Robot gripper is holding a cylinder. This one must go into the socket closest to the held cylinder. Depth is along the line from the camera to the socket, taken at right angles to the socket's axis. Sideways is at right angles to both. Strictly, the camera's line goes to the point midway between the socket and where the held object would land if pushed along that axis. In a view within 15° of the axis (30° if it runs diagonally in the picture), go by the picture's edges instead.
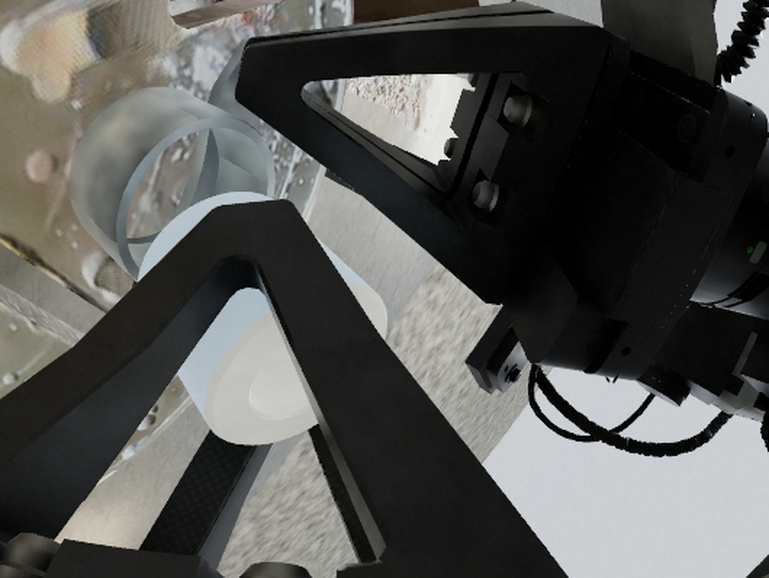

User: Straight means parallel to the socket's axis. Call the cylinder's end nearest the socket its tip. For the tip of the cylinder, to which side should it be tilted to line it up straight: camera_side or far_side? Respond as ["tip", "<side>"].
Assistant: ["tip", "camera_side"]
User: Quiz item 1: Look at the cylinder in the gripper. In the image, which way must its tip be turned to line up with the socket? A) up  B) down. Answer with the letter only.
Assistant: B
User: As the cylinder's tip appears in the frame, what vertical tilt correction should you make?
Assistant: Tip tilted down
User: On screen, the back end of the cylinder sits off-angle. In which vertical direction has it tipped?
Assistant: Down
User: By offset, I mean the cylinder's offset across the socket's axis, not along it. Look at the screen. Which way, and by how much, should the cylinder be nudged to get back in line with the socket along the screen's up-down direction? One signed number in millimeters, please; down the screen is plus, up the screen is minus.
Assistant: -7.1 mm
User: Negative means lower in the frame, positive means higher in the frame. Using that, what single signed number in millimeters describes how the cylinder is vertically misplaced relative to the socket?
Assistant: -7.1 mm
